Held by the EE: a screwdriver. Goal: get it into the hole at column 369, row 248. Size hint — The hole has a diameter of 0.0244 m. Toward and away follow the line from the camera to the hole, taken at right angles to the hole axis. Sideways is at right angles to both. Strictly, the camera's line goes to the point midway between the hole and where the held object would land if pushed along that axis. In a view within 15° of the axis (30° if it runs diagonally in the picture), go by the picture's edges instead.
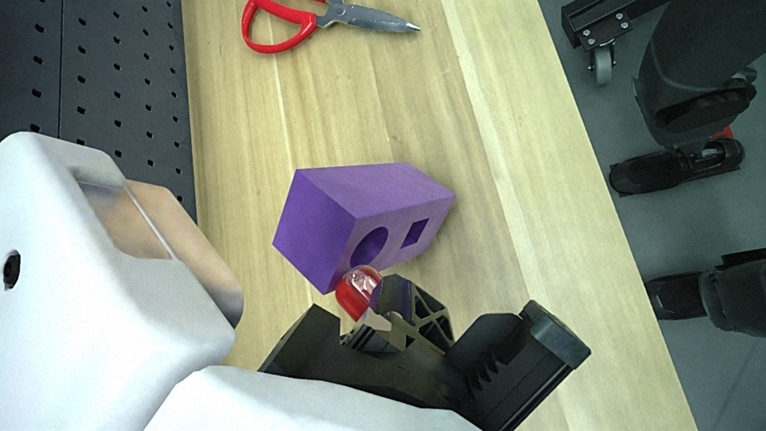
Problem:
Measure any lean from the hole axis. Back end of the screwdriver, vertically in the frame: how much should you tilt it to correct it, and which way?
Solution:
3°, up
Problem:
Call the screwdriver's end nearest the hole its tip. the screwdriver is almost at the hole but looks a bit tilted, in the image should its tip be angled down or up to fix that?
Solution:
its tip should be angled down.
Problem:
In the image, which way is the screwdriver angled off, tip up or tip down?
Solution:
Tip up
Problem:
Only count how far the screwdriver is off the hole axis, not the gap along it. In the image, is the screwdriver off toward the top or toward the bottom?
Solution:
Bottom
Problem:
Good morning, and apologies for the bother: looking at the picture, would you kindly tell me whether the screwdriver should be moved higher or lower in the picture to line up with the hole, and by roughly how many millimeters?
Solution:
Higher, by 16.2 mm
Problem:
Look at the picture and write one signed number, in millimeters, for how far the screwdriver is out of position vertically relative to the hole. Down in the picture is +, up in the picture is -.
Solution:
+16.2 mm
